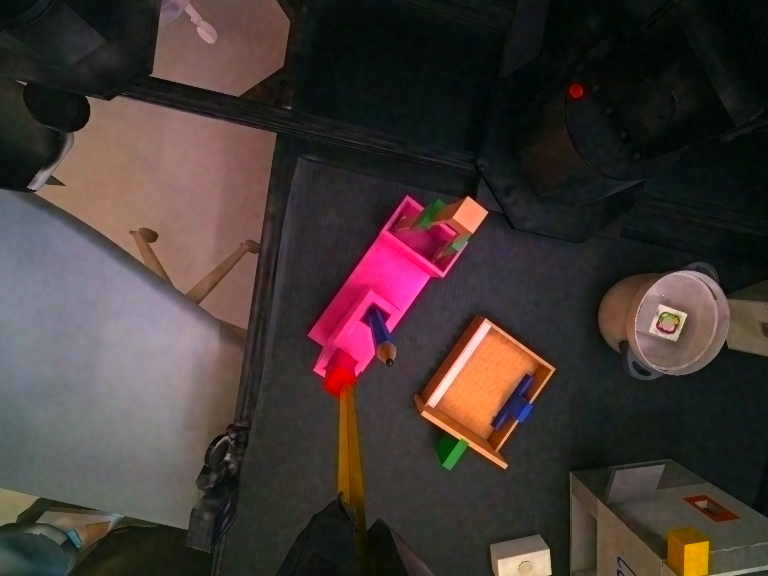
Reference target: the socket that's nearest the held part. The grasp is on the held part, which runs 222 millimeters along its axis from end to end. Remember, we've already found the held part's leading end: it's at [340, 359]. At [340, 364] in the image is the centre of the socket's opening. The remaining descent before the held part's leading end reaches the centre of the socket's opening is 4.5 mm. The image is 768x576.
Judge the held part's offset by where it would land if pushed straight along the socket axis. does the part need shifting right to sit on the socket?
yes
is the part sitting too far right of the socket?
no
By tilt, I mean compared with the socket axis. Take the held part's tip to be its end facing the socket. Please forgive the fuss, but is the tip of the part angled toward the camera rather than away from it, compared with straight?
No
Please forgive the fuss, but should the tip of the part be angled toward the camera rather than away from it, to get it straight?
Yes
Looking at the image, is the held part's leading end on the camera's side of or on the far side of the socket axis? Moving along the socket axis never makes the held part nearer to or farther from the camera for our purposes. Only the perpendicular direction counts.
camera's side
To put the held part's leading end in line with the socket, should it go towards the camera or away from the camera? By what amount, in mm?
6 mm away
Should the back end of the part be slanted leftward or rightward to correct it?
It should be slanted leftward.
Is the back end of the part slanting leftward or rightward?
It slants rightward.
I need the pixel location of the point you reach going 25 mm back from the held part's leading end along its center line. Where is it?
[340, 367]
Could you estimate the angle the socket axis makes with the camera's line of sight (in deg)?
20
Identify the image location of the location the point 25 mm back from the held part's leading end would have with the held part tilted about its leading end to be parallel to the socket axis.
[338, 370]
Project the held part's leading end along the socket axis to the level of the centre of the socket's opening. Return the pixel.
[340, 357]
